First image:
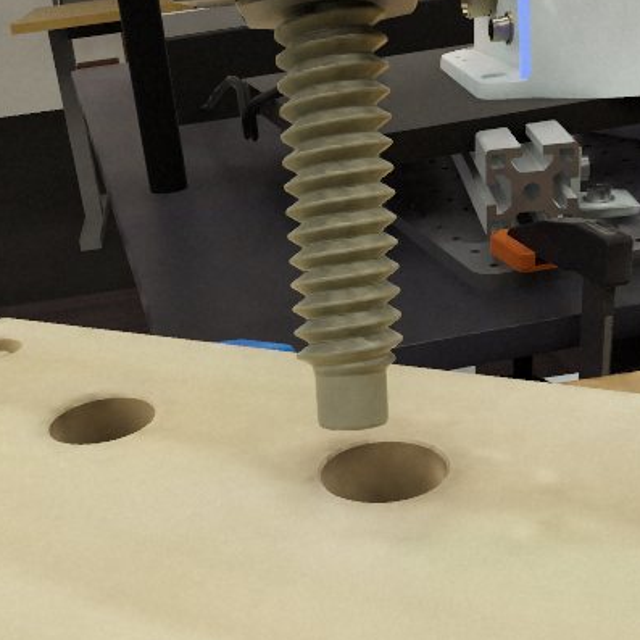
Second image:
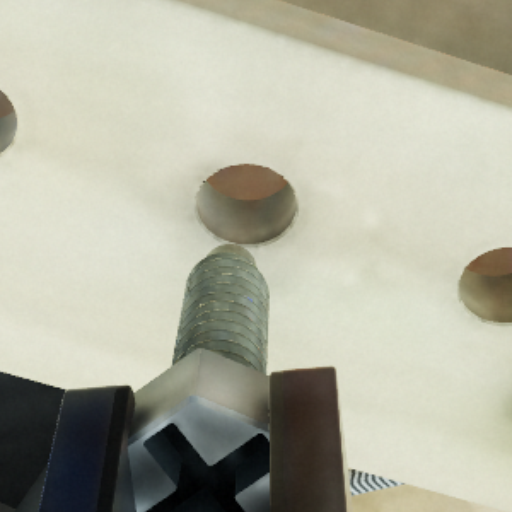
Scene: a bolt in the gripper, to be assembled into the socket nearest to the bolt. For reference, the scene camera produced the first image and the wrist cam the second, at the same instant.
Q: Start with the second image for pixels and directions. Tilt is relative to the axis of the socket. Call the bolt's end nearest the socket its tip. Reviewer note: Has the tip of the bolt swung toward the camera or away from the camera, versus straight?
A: The tip has swung 17° away from the camera.
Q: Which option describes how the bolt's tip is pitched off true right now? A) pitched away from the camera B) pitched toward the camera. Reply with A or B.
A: A
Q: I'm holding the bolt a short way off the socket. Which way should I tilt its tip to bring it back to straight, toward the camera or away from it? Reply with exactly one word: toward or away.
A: toward
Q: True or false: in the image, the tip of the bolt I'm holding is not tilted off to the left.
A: True
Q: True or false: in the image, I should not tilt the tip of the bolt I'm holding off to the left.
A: False
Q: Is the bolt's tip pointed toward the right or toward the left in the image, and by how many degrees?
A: Toward the right, 2°
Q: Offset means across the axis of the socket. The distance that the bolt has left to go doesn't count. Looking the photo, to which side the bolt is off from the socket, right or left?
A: Left
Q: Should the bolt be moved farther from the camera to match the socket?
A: No
